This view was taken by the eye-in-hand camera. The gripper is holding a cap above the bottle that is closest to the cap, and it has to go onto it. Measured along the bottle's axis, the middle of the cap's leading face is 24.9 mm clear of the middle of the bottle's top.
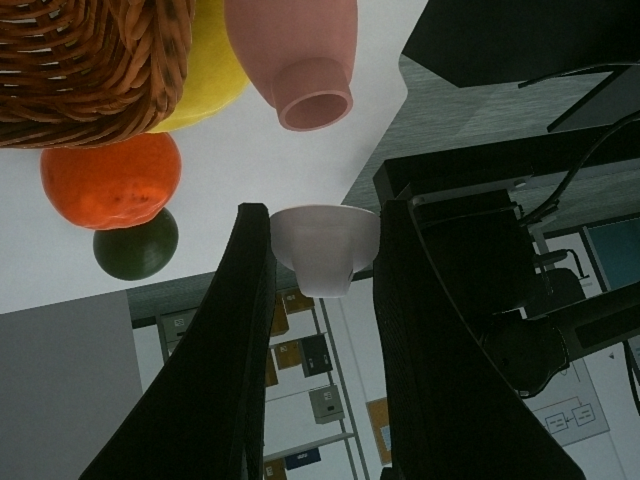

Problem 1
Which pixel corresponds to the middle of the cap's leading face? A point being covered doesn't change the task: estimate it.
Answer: (325, 219)

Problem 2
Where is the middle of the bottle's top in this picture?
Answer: (316, 112)

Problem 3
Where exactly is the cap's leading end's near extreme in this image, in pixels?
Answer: (320, 202)

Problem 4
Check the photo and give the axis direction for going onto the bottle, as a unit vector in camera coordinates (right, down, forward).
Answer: [-0.25, -0.94, 0.25]

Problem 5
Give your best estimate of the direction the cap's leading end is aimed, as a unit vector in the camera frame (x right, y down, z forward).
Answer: [0.03, -0.97, 0.22]

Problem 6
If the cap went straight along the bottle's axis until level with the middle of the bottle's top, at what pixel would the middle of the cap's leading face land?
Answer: (302, 131)

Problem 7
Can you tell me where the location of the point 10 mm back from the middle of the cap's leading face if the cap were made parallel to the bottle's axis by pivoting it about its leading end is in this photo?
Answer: (336, 257)

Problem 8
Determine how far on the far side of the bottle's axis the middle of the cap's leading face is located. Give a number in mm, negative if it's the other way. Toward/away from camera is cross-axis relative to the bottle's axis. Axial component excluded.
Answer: 7.8

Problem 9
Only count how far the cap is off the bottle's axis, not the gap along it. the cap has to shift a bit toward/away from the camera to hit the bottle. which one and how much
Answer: toward, 7.8 mm

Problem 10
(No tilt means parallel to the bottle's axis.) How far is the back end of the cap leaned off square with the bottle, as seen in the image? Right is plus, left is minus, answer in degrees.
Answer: -15.9°
